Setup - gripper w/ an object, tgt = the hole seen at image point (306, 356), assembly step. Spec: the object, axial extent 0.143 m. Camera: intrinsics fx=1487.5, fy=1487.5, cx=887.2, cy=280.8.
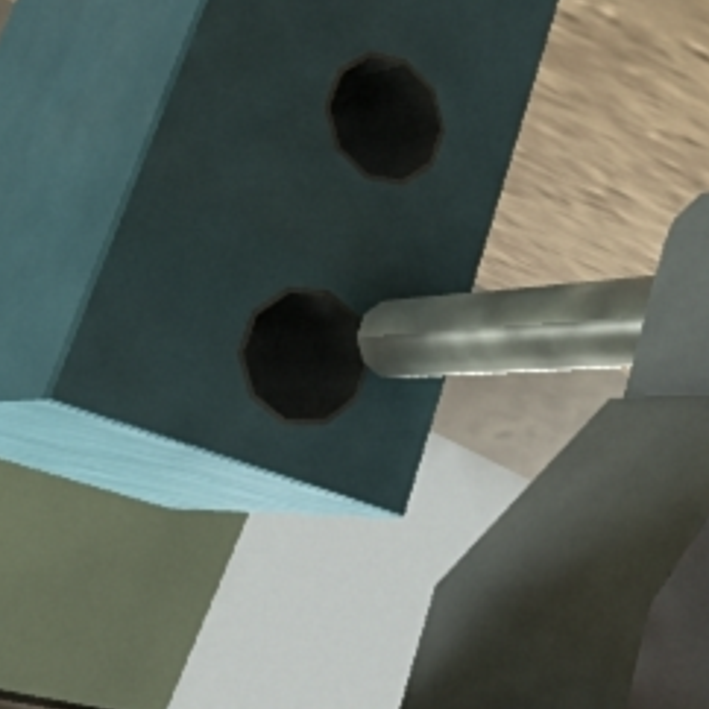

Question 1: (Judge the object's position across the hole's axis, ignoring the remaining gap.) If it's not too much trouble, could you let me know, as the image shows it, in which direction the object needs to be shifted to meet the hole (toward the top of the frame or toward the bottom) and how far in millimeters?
Toward the bottom of the frame, 1 mm

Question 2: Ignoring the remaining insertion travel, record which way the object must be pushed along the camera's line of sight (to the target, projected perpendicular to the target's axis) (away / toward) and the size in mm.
Toward, 10 mm

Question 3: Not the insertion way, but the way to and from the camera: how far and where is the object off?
10 mm too far from the camera

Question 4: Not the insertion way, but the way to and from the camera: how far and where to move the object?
10 mm closer to the camera
